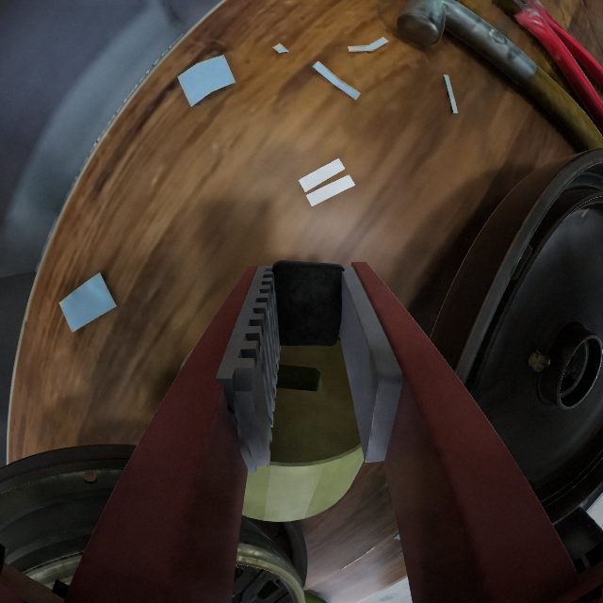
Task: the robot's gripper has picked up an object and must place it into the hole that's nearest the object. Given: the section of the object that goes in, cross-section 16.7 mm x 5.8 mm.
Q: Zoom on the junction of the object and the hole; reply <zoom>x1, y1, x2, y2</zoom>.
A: <zoom>190, 250, 400, 460</zoom>
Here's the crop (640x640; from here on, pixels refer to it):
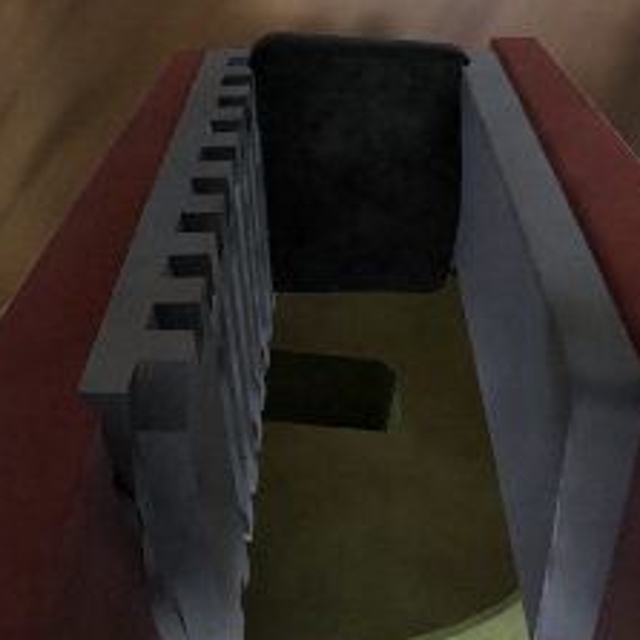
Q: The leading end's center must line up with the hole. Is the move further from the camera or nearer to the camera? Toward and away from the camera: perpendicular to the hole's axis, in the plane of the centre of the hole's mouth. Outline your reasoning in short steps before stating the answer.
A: Leading end at [353, 288], hole at [287, 384]
Gap along the axis ≈ 13.8 mm
Pushed straight in, it lands at [330, 411]
Its miss has a component of 19.2 px nearer to the camera
Scale that way ≈ 6.89 px/mm
Offset = 19.2 / 6.89 = 2.8 mm
Answer: Further
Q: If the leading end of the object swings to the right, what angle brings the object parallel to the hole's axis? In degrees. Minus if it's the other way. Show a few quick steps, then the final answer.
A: Leading end at [353, 288]
20 mm back along its center line: [366, 59]
If it were straight, that would be at [392, 62]
The difference has a component of 26.6 px to the left
At about 13.57 px/mm, that's 26.6 / 13.57 = 2.0 mm
Its tail end leans asin(2.0 / 20) = 6° that way, so its leading end points to the right
Answer: -6
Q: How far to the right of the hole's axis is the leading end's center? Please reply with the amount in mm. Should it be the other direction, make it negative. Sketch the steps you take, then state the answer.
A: Leading end at [353, 288], hole at [287, 384]
Gap along the axis ≈ 13.8 mm
Pushed straight in, it lands at [330, 411]
Its miss has a component of 47.4 px to the right
Scale that way ≈ 10.8 px/mm
Offset = 47.4 / 10.8 = 4.4 mm
Answer: 4.4
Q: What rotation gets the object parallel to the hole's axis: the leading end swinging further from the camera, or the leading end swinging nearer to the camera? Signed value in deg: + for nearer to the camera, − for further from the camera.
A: 0
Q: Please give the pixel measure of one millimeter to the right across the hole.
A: 10.7
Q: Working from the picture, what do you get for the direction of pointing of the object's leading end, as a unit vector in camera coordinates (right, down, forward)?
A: [-0.04, 0.90, 0.43]
